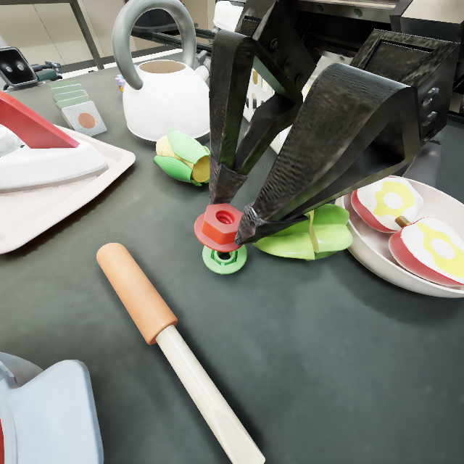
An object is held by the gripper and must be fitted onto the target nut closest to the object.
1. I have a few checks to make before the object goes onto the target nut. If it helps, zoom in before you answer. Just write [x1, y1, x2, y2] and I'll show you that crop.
[170, 210, 270, 310]
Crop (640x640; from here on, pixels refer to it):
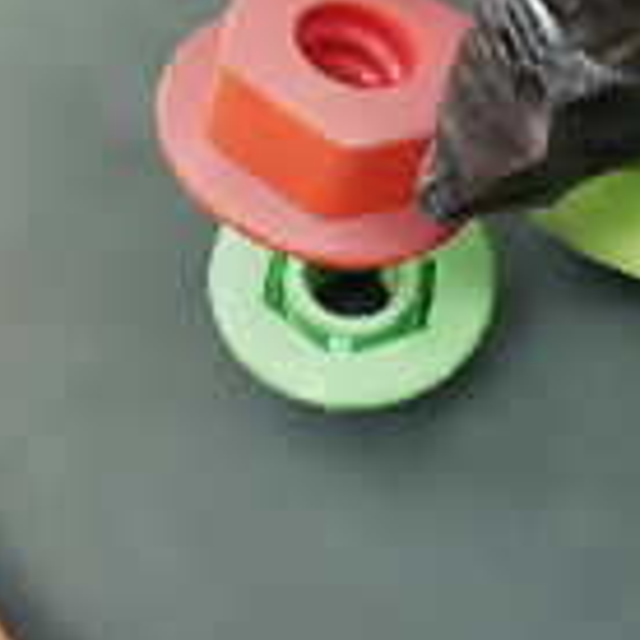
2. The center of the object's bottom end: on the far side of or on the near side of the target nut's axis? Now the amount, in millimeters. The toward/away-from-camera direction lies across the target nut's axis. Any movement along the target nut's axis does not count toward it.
1.2 mm to the far side
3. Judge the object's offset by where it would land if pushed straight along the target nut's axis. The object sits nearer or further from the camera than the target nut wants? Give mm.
Further, 1.2 mm.
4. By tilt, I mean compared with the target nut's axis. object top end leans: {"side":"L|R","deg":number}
{"side":"R","deg":13.6}
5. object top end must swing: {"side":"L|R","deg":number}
{"side":"L","deg":13.6}
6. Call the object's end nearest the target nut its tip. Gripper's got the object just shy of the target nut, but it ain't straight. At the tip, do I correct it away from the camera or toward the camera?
Away
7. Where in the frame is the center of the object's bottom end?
(326, 134)
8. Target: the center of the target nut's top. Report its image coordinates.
(353, 267)
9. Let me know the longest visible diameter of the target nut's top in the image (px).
286
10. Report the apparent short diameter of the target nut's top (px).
252
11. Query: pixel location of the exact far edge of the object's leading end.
(323, 21)
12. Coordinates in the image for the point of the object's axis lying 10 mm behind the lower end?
(350, 64)
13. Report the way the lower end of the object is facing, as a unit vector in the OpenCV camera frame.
[-0.28, 0.66, 0.70]
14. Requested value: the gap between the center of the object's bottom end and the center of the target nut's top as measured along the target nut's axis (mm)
26.3
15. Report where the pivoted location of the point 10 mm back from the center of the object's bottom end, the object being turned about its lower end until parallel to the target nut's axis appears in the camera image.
(325, 73)
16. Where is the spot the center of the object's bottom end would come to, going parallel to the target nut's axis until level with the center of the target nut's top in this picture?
(327, 258)
